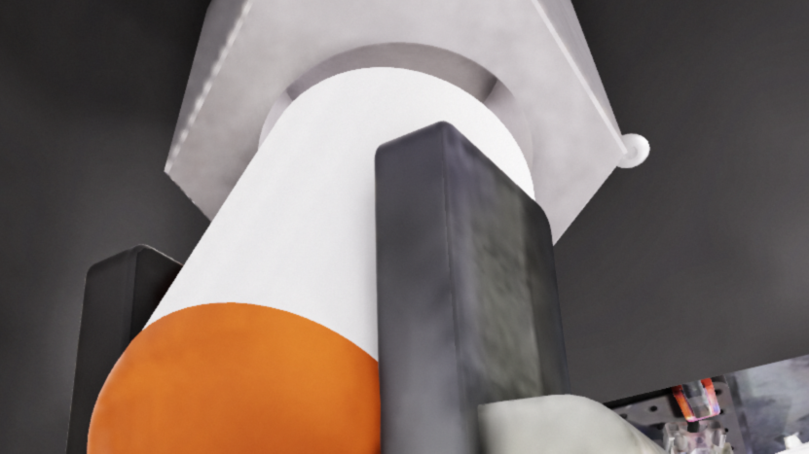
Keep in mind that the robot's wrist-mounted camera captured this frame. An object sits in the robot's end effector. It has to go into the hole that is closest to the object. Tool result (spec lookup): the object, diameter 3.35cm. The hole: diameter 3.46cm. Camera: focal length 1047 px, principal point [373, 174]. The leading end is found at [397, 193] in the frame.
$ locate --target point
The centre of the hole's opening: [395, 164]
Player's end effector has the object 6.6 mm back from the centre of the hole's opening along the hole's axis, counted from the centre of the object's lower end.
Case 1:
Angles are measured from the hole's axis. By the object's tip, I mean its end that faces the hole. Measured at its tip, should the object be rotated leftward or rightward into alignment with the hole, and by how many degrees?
Leftward, 16°
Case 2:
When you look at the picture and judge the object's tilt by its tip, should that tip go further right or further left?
The tip should go further left.
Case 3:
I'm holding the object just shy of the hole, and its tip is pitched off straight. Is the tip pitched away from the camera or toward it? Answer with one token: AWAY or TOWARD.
AWAY
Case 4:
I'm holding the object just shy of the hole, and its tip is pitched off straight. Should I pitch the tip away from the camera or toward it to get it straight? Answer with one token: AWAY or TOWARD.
TOWARD
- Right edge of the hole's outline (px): [533, 157]
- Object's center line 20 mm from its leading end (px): [350, 284]
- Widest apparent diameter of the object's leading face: 278 px
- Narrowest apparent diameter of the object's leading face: 233 px
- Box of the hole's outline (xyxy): [258, 42, 532, 268]
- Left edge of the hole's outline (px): [258, 171]
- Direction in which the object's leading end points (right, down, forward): [0.26, -0.46, 0.85]
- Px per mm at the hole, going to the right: 7.9
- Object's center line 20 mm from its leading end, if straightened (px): [402, 305]
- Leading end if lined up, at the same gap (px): [396, 195]
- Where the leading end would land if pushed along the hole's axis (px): [395, 162]
